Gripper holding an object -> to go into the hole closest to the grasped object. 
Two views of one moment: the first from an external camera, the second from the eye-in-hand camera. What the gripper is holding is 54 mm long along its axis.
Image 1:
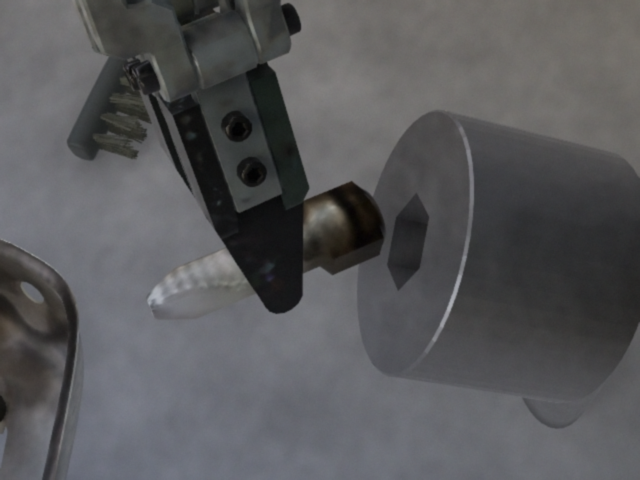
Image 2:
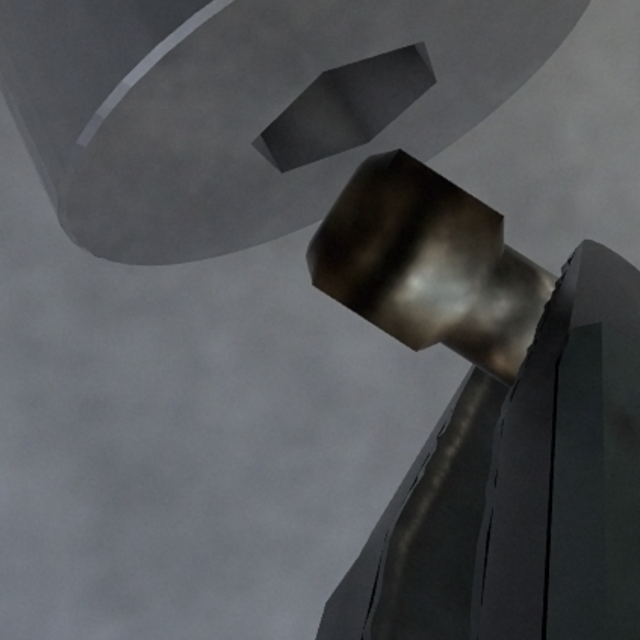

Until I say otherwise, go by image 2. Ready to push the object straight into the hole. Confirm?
No. Tilt the object's rear end 27 degrees left and 19 degrees to the near side, pivoting on its leading end. Move the object 0.006 m right. Then guide it straight in.
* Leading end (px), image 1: [375, 214]
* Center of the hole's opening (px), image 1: [407, 241]
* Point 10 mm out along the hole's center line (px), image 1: [366, 233]
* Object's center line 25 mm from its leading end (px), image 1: [274, 256]
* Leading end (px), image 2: [333, 203]
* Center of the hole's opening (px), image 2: [348, 111]
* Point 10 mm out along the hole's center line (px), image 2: [395, 193]
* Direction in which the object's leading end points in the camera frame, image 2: [-0.84, -0.54, -0.03]
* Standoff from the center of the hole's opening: 0.008 m
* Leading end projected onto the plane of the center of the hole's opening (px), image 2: [299, 142]
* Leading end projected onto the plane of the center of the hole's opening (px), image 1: [405, 220]
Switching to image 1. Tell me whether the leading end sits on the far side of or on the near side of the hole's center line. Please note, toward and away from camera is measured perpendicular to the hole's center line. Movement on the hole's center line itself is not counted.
Far side
